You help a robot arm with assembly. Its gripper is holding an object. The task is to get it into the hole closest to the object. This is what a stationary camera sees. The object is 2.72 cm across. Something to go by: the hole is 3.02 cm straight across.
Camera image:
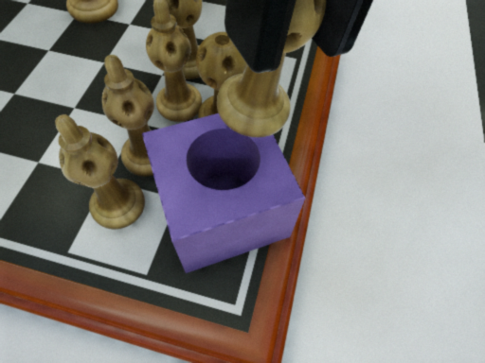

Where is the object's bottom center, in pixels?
x=252, y=109
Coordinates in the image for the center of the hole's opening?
x=223, y=157
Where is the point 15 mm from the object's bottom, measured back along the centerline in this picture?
x=261, y=80
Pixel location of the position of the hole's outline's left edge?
x=186, y=157
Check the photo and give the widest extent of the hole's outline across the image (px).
74 px
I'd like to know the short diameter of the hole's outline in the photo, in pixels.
61 px
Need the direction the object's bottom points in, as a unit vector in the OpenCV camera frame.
[-0.18, 0.48, 0.86]
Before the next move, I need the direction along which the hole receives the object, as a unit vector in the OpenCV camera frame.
[-0.02, 0.50, 0.87]
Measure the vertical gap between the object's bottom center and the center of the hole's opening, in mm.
19 mm
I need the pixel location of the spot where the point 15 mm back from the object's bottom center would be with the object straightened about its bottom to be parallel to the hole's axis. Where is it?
x=254, y=79
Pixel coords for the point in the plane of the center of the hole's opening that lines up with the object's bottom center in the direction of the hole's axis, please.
x=249, y=140
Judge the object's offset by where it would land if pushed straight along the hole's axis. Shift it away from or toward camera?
Toward
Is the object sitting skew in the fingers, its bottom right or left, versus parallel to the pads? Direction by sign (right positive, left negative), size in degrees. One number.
-1
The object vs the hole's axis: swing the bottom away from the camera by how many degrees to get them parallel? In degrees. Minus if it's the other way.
-1
